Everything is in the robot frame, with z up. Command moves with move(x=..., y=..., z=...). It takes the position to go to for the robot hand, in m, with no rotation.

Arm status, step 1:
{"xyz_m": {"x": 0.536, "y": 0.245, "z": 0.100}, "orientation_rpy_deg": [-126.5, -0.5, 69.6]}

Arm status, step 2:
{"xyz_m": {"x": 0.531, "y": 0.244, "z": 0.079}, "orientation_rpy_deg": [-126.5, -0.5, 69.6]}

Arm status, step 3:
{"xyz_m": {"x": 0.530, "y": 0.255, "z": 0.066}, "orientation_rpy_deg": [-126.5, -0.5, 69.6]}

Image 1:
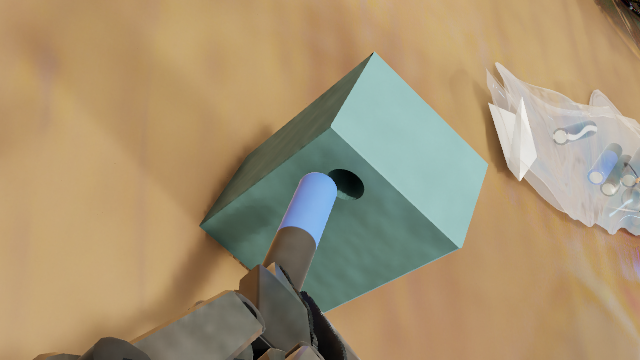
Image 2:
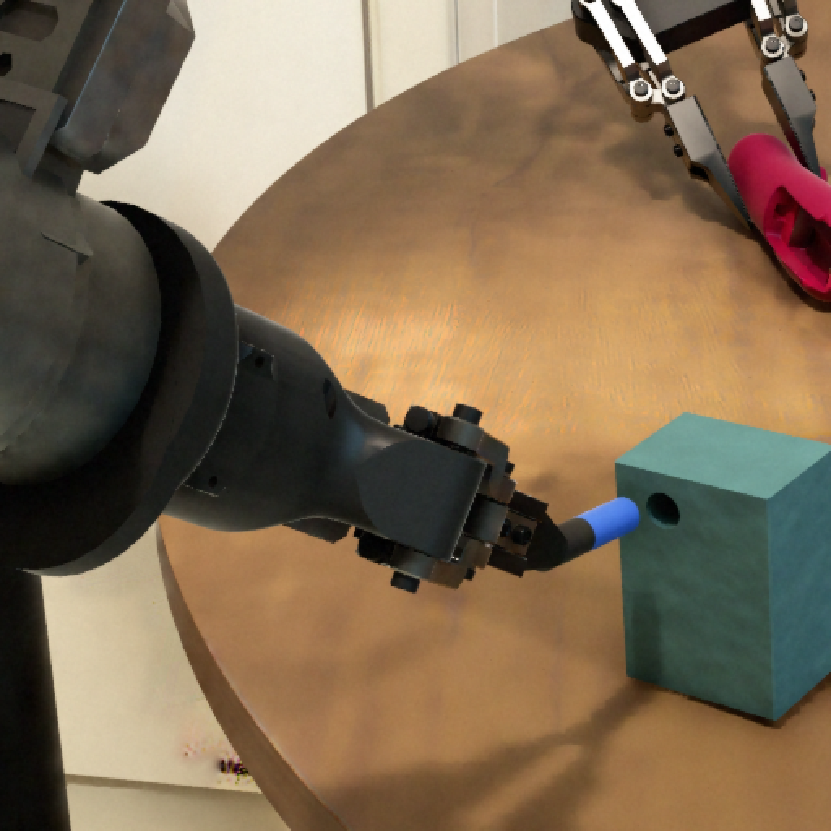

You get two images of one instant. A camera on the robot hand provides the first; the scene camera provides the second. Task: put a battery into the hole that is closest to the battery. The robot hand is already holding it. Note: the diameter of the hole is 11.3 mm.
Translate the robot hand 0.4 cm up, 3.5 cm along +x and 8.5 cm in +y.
move(x=0.565, y=0.340, z=0.070)
